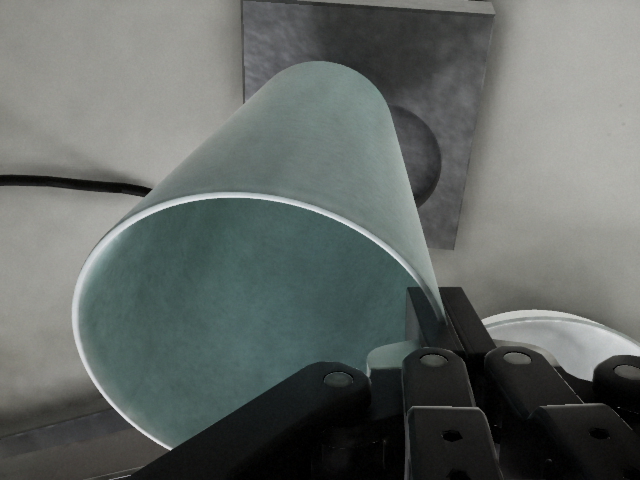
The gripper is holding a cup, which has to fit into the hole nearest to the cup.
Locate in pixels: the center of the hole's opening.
[374, 164]
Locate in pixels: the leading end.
[321, 129]
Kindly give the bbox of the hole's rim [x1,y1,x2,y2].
[308, 101, 441, 221]
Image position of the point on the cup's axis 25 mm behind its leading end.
[313, 157]
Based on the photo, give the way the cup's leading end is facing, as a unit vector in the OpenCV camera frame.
[0.12, -0.55, 0.83]
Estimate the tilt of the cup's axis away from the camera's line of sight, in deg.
25°
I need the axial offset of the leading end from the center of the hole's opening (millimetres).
29.5 mm
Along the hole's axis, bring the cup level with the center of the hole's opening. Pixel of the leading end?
[329, 102]
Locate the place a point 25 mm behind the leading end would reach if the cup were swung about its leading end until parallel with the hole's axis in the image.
[313, 156]
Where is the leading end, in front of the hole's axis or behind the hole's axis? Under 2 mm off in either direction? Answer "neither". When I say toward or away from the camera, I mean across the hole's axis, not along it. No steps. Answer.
In front
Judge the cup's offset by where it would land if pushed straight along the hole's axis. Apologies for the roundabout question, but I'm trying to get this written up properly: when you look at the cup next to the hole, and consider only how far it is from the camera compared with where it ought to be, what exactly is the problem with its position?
It's too close to the camera
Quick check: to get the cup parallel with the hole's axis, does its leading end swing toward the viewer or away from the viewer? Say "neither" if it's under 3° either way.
neither
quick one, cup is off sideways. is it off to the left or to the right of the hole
to the left
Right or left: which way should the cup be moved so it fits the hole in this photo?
right
